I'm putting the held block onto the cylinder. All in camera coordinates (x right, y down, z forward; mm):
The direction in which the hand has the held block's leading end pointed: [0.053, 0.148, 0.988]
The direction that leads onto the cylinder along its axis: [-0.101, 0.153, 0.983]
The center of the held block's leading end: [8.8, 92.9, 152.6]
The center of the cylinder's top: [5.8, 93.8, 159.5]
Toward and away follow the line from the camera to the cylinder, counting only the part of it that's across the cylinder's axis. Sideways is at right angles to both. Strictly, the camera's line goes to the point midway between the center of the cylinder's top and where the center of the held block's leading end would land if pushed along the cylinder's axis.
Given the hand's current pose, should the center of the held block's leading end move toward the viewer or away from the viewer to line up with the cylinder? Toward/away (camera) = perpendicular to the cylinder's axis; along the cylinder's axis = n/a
Toward
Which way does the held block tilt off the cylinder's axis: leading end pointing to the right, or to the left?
Right
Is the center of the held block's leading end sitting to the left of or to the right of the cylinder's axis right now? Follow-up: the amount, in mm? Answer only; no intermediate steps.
Right, 2.1 mm
